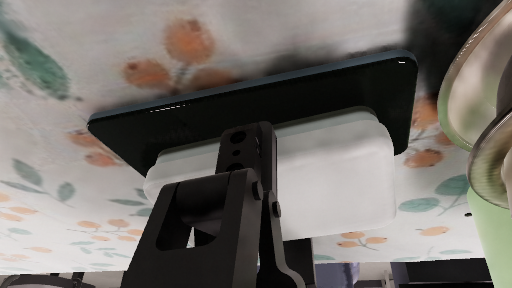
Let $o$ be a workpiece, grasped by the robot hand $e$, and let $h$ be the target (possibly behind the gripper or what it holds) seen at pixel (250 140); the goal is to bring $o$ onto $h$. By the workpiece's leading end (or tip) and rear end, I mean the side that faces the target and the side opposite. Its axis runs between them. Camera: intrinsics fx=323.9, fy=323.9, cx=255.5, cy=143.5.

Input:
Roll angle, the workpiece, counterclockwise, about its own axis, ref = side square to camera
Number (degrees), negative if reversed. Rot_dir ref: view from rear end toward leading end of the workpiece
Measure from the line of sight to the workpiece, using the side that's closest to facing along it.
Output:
16
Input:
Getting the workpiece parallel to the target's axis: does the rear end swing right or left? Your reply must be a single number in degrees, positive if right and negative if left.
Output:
1
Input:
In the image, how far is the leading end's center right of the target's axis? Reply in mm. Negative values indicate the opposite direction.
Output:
11.5
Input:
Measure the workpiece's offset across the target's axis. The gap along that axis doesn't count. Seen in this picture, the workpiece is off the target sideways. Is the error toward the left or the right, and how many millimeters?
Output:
Toward the right, 11.5 mm
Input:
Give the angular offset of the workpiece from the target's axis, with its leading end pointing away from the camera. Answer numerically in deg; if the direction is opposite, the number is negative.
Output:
12
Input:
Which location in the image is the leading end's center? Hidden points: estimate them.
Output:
(272, 171)
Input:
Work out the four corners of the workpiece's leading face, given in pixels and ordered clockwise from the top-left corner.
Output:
(152, 152), (375, 101), (383, 189), (203, 218)
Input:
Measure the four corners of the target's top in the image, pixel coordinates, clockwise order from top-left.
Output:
(77, 124), (422, 55), (408, 155), (155, 188)
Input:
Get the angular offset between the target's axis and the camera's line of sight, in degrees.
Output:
55°
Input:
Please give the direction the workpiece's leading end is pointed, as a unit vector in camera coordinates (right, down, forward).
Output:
[0.03, -0.69, 0.72]
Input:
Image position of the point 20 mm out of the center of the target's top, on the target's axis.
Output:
(249, 173)
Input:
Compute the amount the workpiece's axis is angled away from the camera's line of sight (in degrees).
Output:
49°
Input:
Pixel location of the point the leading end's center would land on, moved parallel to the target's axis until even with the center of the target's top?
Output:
(272, 141)
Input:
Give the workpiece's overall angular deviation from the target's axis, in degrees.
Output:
12°
